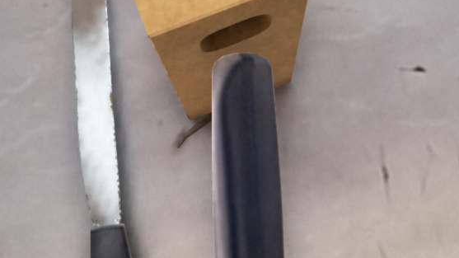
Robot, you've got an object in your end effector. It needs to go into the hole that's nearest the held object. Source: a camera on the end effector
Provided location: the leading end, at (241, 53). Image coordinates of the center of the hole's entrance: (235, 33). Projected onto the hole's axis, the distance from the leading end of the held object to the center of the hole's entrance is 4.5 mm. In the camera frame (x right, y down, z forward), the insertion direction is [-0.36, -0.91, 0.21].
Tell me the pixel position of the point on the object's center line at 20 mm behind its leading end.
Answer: (245, 150)
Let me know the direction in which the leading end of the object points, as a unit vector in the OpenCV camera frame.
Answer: [-0.04, -1.00, 0.05]
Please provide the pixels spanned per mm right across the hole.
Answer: 4.8
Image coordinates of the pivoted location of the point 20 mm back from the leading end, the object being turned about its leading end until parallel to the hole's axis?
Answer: (277, 142)
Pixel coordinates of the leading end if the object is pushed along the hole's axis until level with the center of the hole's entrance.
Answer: (233, 34)
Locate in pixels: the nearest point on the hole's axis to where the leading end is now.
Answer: (243, 52)
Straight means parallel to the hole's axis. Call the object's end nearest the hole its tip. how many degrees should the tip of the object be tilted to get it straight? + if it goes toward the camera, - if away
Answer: -8°
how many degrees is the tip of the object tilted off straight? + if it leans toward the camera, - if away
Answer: +8°
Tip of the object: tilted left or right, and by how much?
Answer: Right by 20°
